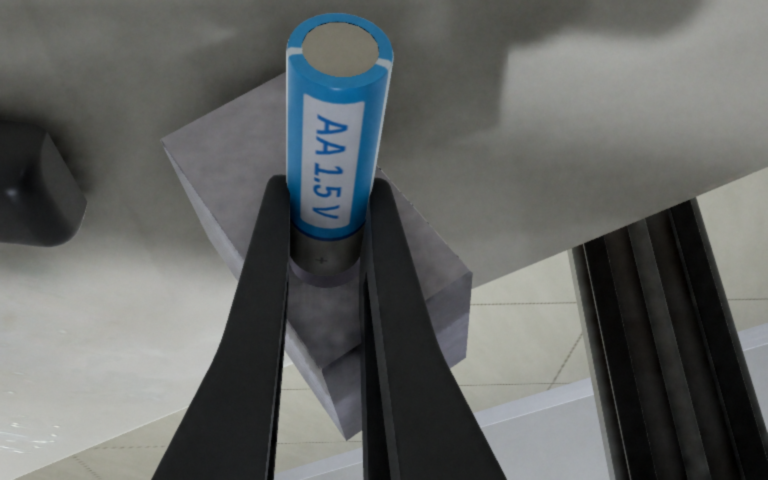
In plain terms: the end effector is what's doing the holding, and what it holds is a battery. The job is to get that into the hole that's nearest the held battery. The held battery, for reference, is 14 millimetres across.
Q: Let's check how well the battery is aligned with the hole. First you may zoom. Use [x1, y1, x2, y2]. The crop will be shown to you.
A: [110, 60, 430, 380]
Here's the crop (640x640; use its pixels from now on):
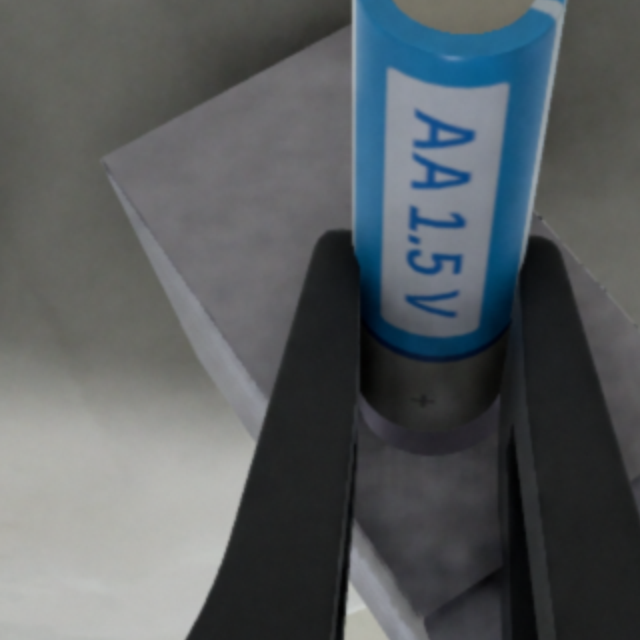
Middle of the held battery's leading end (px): (429, 375)
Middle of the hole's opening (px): (438, 383)
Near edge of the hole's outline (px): (455, 453)
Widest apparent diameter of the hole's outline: 163 px
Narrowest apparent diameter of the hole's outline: 138 px
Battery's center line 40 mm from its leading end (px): (452, 81)
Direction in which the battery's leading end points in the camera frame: [-0.11, 0.53, 0.84]
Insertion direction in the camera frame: [0.06, 0.52, 0.85]
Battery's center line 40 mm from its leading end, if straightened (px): (356, 86)
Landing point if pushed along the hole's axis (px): (435, 401)
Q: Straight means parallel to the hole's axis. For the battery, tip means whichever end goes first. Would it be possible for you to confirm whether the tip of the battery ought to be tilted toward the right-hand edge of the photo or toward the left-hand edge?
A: It ought to be tilted toward the right-hand edge.
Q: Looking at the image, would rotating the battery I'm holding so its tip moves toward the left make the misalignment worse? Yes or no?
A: Yes
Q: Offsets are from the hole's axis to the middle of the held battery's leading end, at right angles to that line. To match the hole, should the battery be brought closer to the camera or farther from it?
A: Farther
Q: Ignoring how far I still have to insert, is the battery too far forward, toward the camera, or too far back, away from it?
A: It's too far forward.
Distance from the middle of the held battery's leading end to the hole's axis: 2.0 mm
